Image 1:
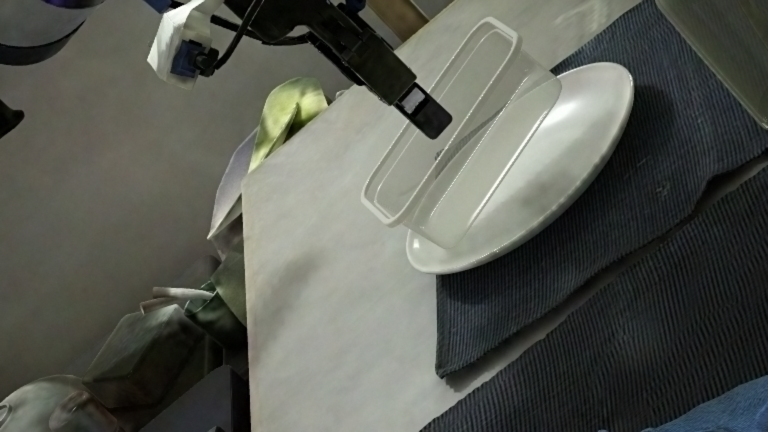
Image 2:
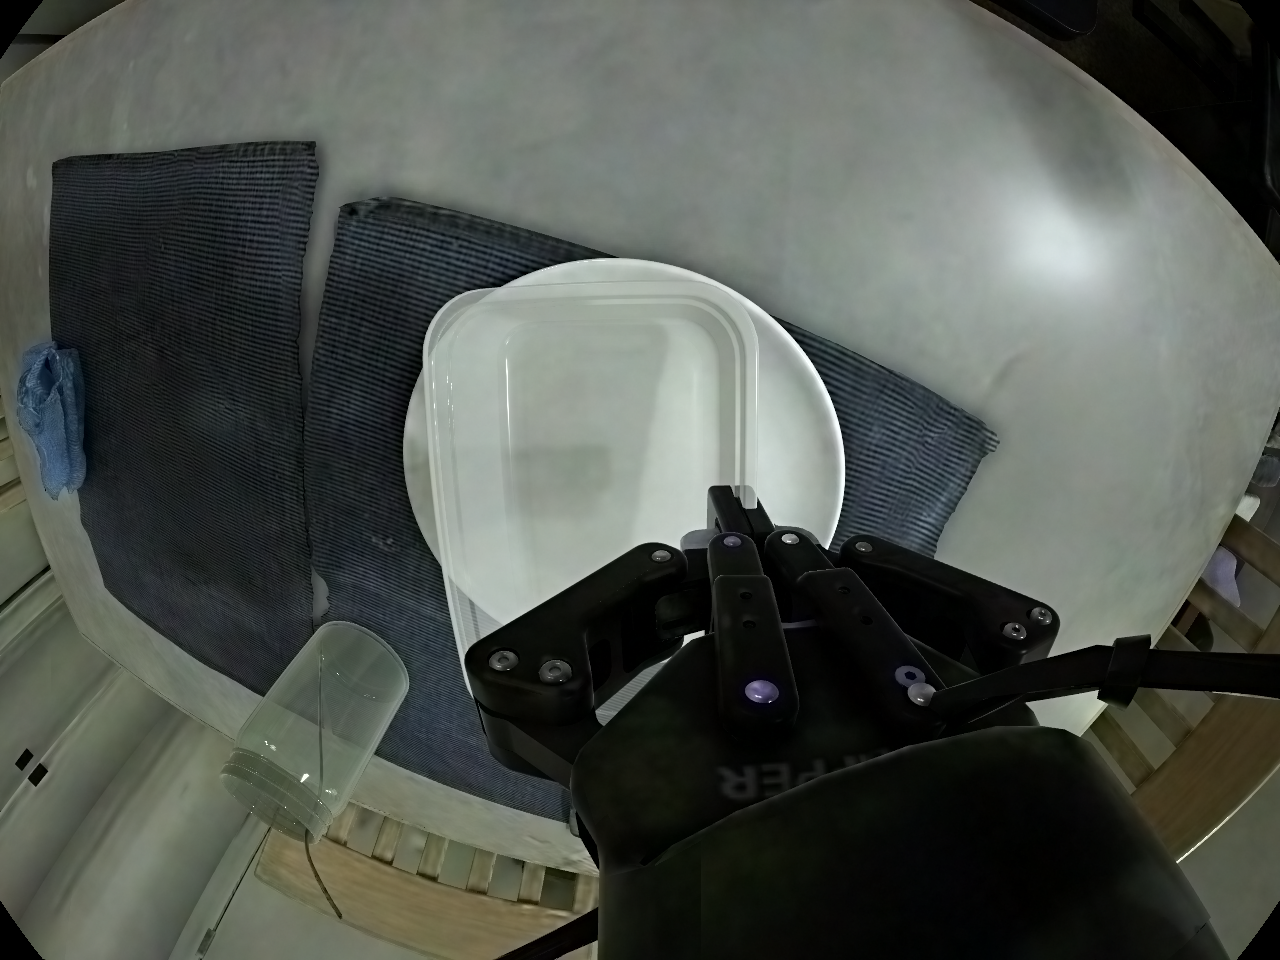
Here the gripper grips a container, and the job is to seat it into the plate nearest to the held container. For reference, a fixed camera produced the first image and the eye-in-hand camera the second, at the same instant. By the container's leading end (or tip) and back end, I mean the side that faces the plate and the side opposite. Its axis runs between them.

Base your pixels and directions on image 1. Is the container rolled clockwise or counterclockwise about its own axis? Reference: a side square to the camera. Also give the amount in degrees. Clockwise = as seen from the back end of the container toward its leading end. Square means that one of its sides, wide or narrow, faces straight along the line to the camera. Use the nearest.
1° counterclockwise
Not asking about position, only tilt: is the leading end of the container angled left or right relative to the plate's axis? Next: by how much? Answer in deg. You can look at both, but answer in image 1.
12° right
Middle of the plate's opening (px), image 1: [517, 164]
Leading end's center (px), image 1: [495, 157]
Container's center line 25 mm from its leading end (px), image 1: [466, 137]
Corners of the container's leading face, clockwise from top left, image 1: [532, 66], [570, 85], [455, 253], [423, 226]
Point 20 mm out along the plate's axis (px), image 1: [499, 144]
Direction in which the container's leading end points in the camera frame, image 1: [0.79, 0.52, 0.33]
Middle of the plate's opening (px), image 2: [614, 500]
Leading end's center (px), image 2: [612, 500]
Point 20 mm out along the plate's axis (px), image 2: [607, 524]
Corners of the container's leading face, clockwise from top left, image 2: [506, 330], [715, 324], [709, 648], [530, 642]
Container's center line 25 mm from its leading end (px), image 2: [603, 520]
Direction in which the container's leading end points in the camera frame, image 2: [0.08, -0.24, 0.97]
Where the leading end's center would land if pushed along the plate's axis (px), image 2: [617, 483]
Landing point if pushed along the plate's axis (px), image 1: [508, 172]
